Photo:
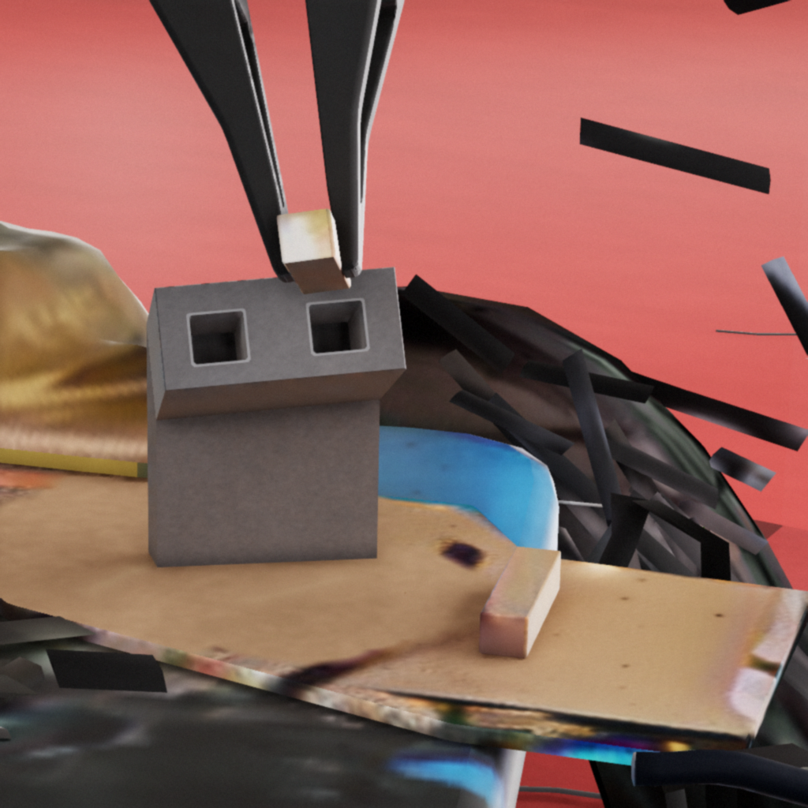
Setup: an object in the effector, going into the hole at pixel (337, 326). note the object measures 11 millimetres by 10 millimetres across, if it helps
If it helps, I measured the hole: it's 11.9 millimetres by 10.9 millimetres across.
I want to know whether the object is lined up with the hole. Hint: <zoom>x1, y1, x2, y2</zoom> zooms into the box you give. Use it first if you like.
<zoom>190, 120, 480, 410</zoom>
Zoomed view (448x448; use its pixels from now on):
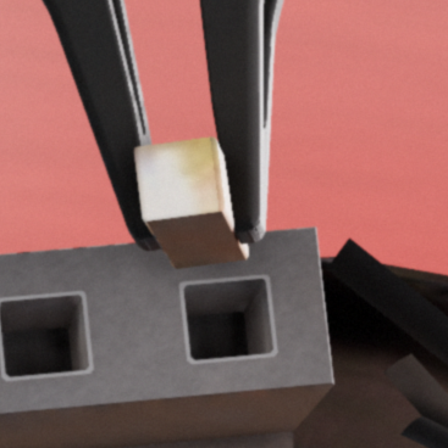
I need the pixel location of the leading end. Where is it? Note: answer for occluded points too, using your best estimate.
[207, 230]
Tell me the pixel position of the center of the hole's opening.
[228, 319]
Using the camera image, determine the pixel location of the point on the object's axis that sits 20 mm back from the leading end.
[196, 209]
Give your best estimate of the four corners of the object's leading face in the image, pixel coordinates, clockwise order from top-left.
[164, 201], [241, 190], [250, 259], [173, 270]
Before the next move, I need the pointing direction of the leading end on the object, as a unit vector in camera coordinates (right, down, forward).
[0.05, 0.09, 0.99]
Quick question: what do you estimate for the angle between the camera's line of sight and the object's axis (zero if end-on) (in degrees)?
9
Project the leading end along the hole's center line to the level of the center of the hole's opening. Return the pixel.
[203, 237]
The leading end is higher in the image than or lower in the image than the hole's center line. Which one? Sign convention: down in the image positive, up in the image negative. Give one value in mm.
-11.8
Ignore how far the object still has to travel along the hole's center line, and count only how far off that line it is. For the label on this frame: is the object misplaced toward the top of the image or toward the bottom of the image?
Top
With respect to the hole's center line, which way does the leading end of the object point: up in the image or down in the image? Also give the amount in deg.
2° up
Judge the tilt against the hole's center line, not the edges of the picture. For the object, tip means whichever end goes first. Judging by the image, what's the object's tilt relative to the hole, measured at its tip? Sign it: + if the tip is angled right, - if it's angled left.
10°
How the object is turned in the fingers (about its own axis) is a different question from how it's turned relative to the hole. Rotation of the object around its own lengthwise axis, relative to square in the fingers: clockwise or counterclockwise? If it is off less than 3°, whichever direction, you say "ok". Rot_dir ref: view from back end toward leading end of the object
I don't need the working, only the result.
ok
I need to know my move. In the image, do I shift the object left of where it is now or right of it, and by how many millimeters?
Right of it, 3.7 mm
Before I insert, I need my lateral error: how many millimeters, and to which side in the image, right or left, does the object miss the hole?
3.7 mm, left
